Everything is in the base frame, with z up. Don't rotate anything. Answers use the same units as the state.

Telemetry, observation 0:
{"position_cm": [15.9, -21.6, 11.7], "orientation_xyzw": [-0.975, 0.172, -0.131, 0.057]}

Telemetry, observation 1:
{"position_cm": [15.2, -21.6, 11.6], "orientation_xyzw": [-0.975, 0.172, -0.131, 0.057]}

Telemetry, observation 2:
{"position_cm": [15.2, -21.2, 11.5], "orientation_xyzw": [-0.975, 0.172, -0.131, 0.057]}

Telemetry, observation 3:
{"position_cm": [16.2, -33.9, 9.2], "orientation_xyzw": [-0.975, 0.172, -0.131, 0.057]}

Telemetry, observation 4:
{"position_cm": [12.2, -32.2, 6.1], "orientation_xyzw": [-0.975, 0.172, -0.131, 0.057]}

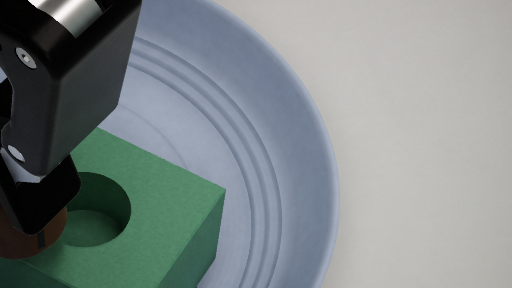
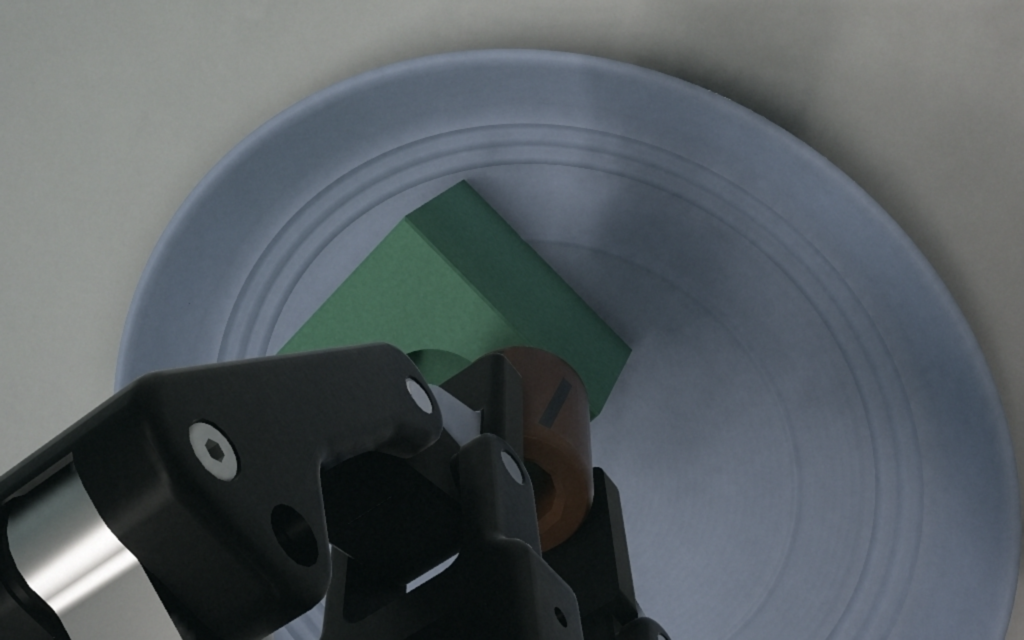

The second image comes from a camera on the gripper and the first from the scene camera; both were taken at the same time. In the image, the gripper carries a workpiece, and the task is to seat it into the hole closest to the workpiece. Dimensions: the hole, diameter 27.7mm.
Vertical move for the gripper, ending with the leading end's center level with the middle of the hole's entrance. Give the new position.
[12.2, -32.2, 5.6]
